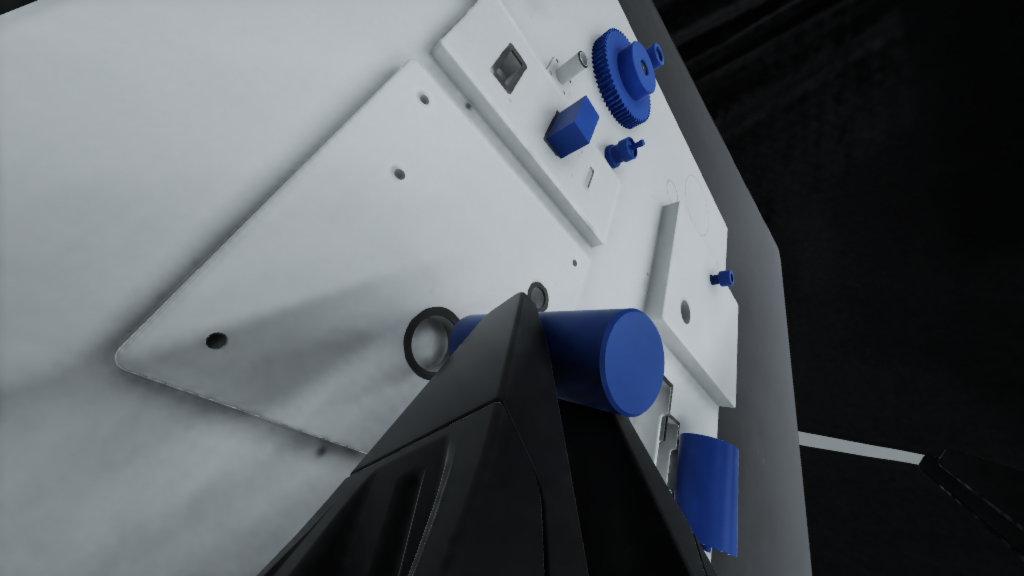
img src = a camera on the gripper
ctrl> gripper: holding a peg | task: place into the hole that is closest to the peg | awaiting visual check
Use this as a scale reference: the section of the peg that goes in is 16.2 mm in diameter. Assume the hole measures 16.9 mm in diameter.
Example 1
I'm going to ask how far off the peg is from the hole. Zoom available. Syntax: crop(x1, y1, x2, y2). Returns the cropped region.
crop(350, 130, 760, 540)
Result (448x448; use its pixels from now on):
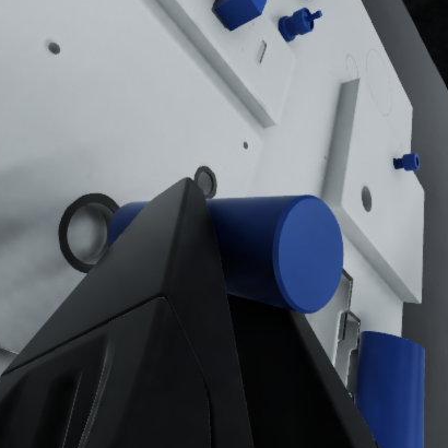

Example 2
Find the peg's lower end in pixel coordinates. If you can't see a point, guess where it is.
(136, 233)

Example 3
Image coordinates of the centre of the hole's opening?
(95, 233)

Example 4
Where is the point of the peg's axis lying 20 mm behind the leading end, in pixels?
(184, 239)

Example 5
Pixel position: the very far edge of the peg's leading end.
(163, 233)

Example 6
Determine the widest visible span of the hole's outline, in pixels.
62

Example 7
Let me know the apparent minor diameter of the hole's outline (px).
54

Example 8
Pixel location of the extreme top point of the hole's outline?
(96, 202)

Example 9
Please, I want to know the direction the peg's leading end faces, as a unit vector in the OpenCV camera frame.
[-0.59, 0.09, 0.81]

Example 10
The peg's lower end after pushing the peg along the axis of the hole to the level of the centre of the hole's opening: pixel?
(101, 234)

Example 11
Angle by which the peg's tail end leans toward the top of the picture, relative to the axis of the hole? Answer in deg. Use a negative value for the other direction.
-3

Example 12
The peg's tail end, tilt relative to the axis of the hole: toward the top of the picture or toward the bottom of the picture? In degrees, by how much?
3 degrees down

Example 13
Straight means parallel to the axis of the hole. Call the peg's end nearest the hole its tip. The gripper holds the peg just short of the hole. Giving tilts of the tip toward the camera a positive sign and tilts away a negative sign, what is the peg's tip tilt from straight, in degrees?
-7°

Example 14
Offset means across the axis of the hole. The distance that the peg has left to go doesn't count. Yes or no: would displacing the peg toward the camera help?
Yes

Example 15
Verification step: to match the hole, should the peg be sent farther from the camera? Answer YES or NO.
NO
